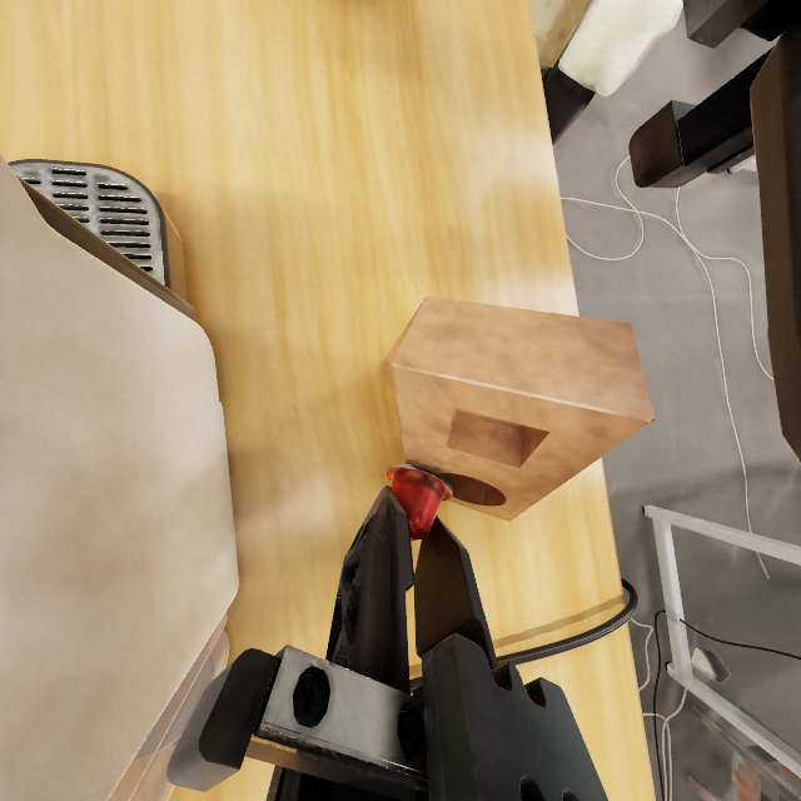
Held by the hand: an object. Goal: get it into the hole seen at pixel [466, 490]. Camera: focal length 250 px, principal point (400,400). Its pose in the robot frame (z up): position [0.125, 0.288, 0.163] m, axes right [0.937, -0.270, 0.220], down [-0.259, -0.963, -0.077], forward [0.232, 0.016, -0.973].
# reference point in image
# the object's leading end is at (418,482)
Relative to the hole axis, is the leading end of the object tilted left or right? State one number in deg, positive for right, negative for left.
-0.7
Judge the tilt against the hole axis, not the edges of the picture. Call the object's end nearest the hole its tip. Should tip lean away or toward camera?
toward
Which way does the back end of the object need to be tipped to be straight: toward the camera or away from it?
The back end needs to be tipped away from the camera.
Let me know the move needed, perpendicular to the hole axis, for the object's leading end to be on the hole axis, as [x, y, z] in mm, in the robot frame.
[18.6, -11.8, 10.8]
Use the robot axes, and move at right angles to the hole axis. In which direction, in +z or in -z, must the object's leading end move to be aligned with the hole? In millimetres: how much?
+z, 11 mm
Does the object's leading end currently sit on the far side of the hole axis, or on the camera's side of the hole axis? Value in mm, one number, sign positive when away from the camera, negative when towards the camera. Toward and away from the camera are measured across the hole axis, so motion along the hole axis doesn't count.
1
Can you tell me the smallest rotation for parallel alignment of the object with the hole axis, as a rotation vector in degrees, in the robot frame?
[4, -3, 2]
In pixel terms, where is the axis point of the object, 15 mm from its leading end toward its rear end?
(410,509)
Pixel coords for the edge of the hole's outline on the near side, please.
(472,477)
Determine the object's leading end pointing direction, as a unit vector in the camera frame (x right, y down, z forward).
[0.33, -0.72, 0.61]
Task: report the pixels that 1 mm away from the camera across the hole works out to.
0.6
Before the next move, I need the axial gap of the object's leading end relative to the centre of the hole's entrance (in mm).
4 mm
